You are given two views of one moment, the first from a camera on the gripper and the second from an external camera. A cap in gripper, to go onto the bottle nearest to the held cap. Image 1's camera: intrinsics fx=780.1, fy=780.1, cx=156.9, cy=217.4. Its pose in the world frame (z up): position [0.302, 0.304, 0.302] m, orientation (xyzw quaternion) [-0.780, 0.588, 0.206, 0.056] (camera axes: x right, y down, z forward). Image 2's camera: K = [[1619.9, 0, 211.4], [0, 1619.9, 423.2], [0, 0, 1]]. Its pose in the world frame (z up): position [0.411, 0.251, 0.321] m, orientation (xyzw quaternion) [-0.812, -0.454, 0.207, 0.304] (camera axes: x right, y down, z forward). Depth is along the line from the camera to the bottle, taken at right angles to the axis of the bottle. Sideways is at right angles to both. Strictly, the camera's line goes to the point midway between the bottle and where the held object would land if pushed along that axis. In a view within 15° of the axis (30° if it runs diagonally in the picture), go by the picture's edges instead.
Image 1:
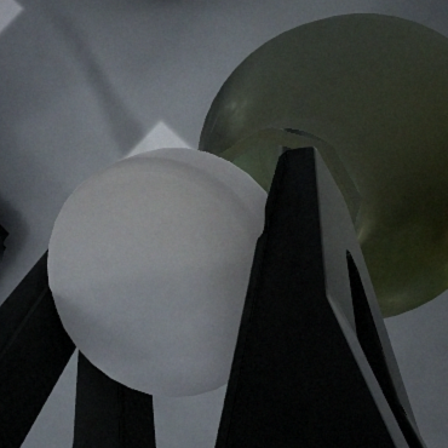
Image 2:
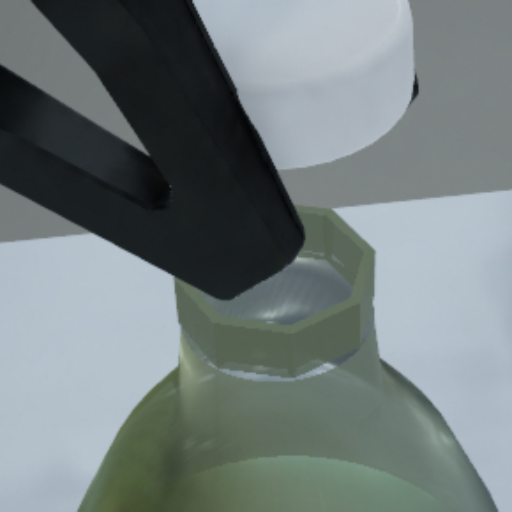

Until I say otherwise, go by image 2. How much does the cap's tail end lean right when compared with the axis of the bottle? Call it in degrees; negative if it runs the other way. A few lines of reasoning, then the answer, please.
Leading end at [284, 98]
10 mm back along its center line: [278, 27]
If it were straight, that would be at [282, 28]
The difference has a component of 4.3 px left
At about 8.51 px/mm, that's 4.3 / 8.51 = 0.5 mm
Its tail end leans asin(0.5 / 10) = 3° that way, so its leading end points right
=> -3

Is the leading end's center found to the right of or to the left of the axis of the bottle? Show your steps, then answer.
Leading end at [284, 98], bottle at [275, 264]
Gap along the axis ≈ 20.2 mm
Pushed straight on, it lands at [289, 226]
Its miss has a component of 15.3 px right
Scale that way ≈ 7.72 px/mm
Offset = 15.3 / 7.72 = 2.0 mm
=> right

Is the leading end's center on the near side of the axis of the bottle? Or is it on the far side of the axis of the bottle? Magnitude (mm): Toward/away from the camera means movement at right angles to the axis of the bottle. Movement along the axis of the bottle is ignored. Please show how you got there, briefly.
Image 2: leading end at [284, 98], bottle at [275, 264]
Image 1: leading end at [184, 259], bottle at [269, 212]
Let g be the gap along the axis, d the offset away from image 2's camera, and s the offset to the right in image 2
s ≈ 2.0 mm
In image 2 it looks 20.0 mm out along the axis: 0.75 g + 0.66 d = 20.0
In image 1 it looks 13.2 mm out along the axis: 0.29 g + 0.93 d + 0.21 s = 13.2
Solving: g = 20.1 mm, d = 7.5 mm
=> far side, 7.5 mm
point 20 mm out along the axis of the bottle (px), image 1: [231, 235]
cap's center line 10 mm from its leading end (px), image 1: [157, 280]
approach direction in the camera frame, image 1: [0.39, -0.15, 0.91]
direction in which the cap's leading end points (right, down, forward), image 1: [0.38, -0.21, 0.90]
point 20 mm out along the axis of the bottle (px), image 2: [269, 137]
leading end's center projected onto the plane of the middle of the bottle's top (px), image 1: [229, 233]

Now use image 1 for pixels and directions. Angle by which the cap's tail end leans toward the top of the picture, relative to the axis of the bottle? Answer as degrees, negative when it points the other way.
-3

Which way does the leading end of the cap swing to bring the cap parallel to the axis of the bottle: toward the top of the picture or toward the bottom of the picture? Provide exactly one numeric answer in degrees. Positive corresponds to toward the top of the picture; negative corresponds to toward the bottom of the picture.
-3
